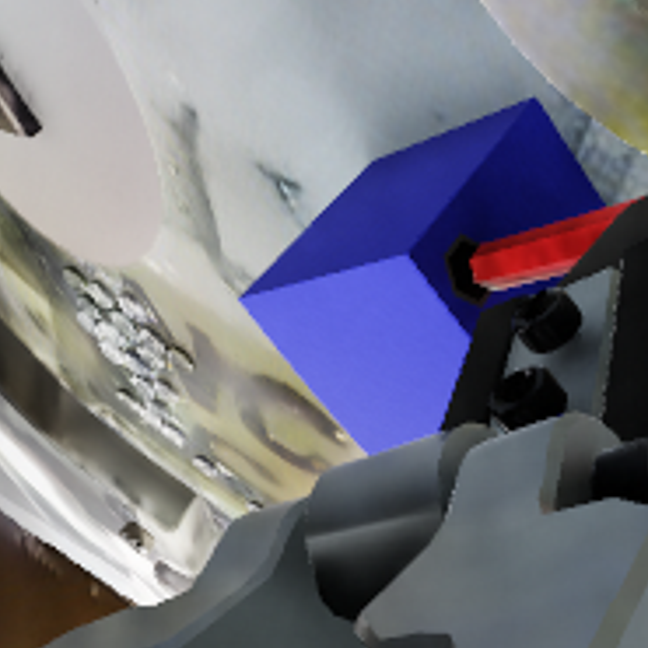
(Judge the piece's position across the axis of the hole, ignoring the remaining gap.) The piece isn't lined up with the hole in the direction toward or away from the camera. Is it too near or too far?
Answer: Too far
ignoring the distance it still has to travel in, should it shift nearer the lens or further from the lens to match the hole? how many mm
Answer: nearer the lens, 2.4 mm
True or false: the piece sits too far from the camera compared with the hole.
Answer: True
